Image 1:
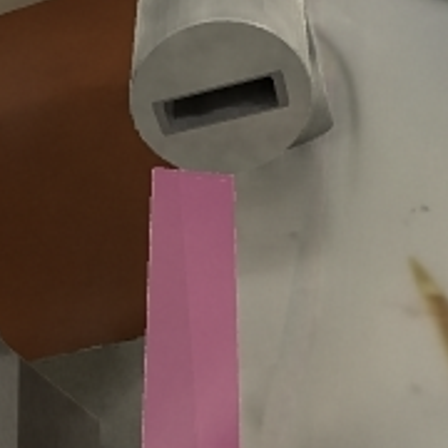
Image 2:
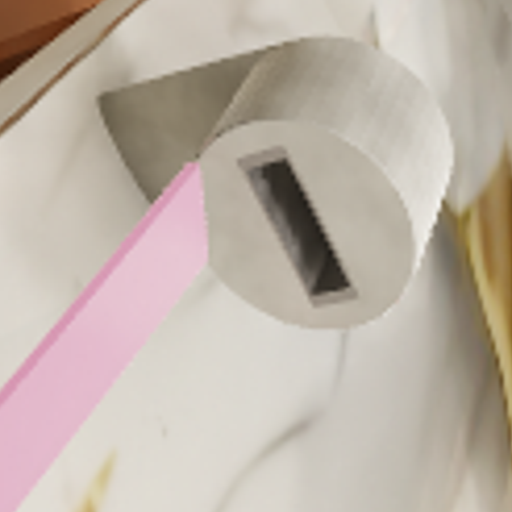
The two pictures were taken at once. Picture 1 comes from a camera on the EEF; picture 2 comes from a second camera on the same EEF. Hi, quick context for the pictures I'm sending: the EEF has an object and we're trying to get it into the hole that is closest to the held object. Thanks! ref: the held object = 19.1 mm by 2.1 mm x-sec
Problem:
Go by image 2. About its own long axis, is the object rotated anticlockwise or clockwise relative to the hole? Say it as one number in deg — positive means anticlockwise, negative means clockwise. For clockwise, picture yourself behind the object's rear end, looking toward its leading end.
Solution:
-26
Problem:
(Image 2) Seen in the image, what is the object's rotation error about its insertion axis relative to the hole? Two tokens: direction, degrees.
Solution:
clockwise 26
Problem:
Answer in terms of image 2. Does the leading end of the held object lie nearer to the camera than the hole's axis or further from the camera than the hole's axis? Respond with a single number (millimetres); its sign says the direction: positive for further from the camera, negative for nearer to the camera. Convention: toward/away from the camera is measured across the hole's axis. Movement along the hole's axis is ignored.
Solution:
4.1
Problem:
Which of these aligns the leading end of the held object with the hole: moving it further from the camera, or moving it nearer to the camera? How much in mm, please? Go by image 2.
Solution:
Nearer, 4.1 mm
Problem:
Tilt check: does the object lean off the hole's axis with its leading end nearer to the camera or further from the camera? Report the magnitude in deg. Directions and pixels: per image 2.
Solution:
Nearer, 4°
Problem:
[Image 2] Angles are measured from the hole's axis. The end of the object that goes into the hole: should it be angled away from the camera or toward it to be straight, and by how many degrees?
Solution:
Away from the camera, 4°
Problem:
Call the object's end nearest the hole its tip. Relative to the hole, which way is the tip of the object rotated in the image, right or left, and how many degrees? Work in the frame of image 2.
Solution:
Right, 4 degrees
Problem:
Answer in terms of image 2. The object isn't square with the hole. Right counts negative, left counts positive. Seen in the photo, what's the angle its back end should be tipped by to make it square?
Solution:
-4°
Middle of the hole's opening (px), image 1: (220, 104)
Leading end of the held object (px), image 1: (193, 173)
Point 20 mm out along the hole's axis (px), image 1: (220, 163)
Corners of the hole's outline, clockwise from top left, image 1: (161, 103), (272, 75), (279, 105), (171, 131)
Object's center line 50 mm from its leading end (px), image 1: (192, 352)
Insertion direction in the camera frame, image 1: [0.04, -0.81, 0.58]
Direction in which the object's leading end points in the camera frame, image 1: [0.03, -0.86, 0.50]
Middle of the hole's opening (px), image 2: (299, 228)
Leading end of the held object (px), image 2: (199, 210)
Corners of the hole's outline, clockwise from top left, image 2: (245, 169), (286, 158), (351, 287), (310, 296)
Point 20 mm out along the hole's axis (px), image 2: (268, 290)
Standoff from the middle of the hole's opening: 5.2 mm
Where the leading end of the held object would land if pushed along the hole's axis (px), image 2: (208, 195)
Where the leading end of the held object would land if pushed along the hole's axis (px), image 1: (193, 158)
